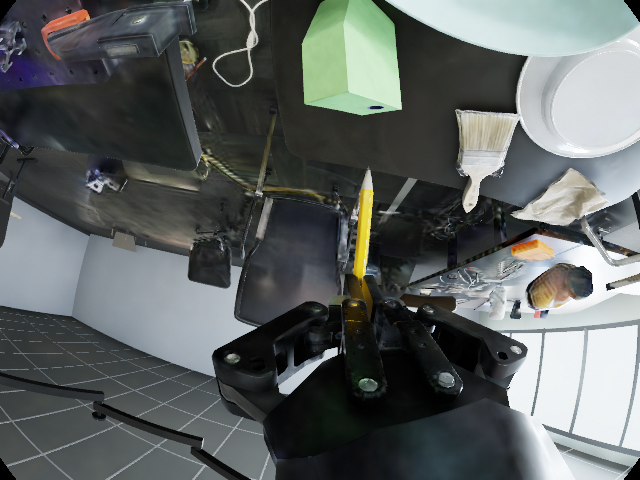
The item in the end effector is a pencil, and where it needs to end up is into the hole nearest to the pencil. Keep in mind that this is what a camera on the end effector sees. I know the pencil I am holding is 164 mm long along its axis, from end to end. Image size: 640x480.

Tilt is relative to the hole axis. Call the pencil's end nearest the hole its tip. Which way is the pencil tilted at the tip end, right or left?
Right
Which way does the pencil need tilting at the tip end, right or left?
Left
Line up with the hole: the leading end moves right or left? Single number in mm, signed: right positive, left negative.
+5.3
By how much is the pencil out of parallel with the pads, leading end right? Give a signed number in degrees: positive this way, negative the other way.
-0.6
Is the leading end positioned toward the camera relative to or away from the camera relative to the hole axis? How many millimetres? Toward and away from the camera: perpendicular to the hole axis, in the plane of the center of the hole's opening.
Hard to tell from this view: somewhere between 3.0 mm toward and 8.0 mm away. I'd look again from closer, or from another side.
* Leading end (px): (368, 165)
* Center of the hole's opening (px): (375, 107)
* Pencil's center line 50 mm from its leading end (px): (361, 248)
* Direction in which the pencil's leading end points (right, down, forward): [0.05, -0.96, -0.29]
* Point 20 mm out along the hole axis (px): (377, 142)
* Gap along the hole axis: 33.5 mm
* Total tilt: 5.7°
